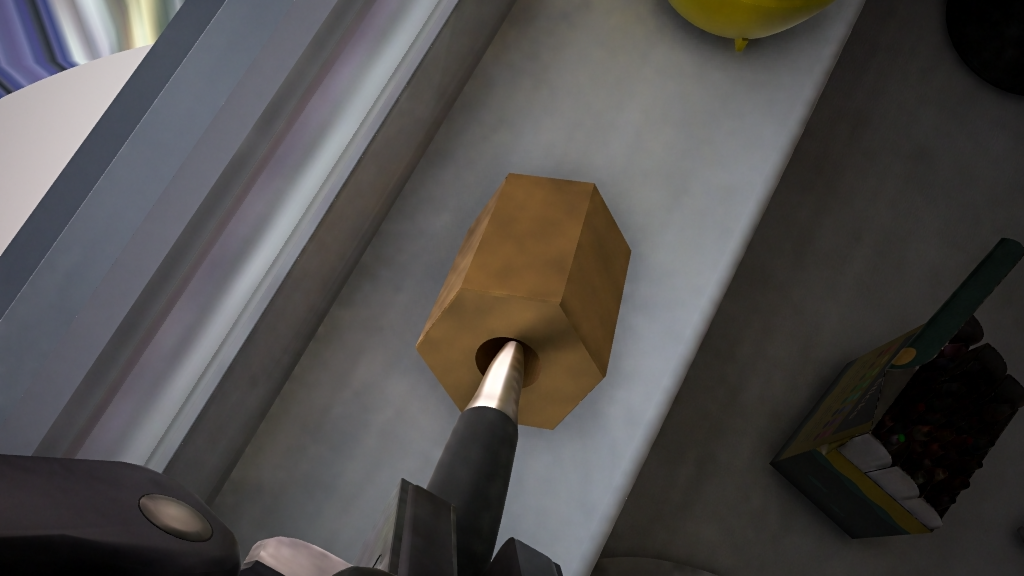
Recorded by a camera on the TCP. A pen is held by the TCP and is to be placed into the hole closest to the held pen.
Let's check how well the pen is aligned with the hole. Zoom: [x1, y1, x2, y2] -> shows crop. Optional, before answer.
[350, 220, 630, 500]
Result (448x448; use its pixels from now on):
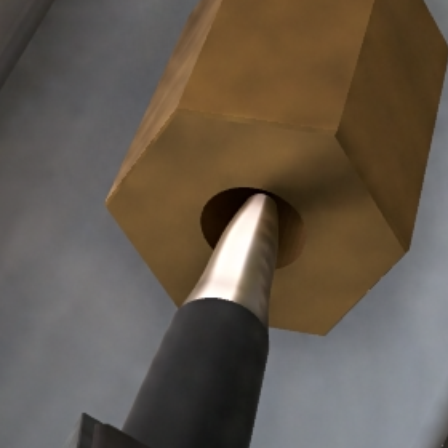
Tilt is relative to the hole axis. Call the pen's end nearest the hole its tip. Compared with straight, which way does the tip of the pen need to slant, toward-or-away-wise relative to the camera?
Toward the camera
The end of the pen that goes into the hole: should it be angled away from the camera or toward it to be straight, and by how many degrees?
Toward the camera, 7°
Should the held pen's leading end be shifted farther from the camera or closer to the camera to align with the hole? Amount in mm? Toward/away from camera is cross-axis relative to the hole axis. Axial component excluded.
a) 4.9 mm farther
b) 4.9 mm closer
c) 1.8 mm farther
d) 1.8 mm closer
a
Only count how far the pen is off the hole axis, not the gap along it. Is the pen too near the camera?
Yes
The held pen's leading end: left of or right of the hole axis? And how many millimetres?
Right, 0.1 mm
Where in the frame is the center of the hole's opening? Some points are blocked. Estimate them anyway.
(253, 229)
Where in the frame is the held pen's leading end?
(261, 205)
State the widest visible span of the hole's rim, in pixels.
109 px
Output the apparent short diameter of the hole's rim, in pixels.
80 px
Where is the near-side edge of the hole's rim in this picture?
(266, 190)
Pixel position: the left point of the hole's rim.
(201, 212)
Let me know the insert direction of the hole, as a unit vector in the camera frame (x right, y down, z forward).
[0.21, -0.59, 0.78]
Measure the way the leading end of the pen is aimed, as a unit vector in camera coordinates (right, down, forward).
[0.18, -0.50, 0.85]
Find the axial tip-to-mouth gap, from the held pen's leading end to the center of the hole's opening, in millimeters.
1.2 mm
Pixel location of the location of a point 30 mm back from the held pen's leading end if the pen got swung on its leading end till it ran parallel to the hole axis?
(196, 405)
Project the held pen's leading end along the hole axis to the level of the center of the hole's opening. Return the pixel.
(264, 199)
